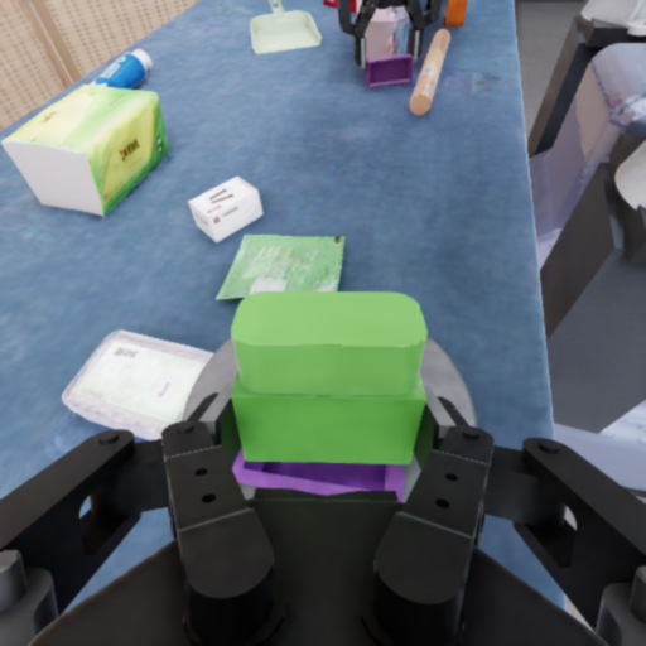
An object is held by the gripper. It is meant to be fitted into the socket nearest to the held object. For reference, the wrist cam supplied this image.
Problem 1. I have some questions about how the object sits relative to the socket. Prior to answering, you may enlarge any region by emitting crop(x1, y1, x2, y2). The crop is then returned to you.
crop(130, 200, 490, 560)
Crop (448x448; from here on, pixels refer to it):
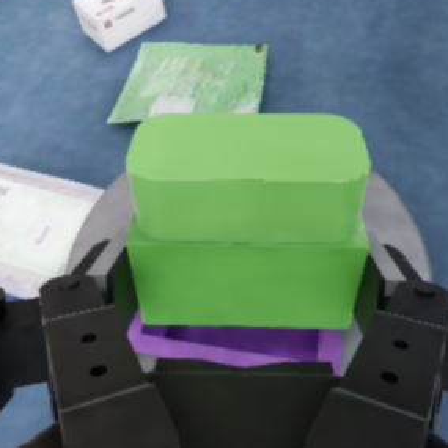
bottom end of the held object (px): [247, 247]
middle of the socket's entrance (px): [243, 262]
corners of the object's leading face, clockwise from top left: [172, 187], [325, 189], [349, 329], [143, 325]
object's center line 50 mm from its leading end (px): [247, 135]
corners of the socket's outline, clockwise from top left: [183, 184], [332, 201], [321, 364], [140, 334]
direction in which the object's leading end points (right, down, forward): [0.00, 0.79, 0.61]
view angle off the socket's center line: 24°
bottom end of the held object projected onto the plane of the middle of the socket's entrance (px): [250, 271]
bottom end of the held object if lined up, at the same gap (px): [239, 238]
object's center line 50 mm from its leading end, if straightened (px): [237, 168]
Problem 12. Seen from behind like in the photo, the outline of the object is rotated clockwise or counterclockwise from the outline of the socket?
counterclockwise
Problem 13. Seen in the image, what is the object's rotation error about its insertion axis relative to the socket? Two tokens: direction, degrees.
anticlockwise 9
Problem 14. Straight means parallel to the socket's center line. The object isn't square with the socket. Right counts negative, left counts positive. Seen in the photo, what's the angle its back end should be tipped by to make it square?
5°
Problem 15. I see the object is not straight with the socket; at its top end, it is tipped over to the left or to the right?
It is tipped to the right.
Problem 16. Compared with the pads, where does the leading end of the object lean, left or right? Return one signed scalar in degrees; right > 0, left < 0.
0
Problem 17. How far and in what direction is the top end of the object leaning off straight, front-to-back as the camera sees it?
15° away from the camera
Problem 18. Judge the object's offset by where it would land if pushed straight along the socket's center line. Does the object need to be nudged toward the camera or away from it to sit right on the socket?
Away from it
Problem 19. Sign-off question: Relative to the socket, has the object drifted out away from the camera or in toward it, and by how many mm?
In toward the camera, 4.0 mm
